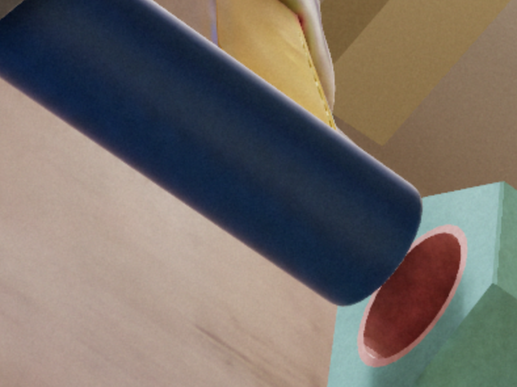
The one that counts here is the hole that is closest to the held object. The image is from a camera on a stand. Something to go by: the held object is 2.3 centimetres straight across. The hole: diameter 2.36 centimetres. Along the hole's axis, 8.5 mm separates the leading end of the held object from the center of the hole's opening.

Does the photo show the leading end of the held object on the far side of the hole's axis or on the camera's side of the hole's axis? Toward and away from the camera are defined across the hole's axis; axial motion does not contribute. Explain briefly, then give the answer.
Leading end at (377, 248), hole at (411, 295)
Gap along the axis ≈ 8.5 mm
Pushed straight in, it lands at (416, 275)
Its miss has a component of 7.0 px away from the camera
Scale that way ≈ 2.63 px/mm
Offset = 7.0 / 2.63 = 2.7 mm
Answer: Far side

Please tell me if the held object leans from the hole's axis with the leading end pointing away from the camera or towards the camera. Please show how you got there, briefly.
If it were straight, the held object would be seen about 66° from end-on
It's seen about 64° from end-on
Its tail end leans 66 - 64 = 2° towards the camera, so its leading end points away from the camera
Answer: Away

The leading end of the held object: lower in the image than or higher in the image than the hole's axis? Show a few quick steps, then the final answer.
Leading end at (377, 248), hole at (411, 295)
Gap along the axis ≈ 8.5 mm
Pushed straight in, it lands at (416, 275)
Its miss has a component of 19.5 px up in the image
Scale that way ≈ 6.18 px/mm
Offset = 19.5 / 6.18 = 3.2 mm
Answer: Higher
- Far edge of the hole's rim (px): (386, 277)
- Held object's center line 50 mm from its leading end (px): (137, 81)
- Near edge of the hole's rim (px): (438, 313)
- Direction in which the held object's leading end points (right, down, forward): [0.75, 0.51, 0.43]
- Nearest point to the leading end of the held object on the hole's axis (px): (371, 268)
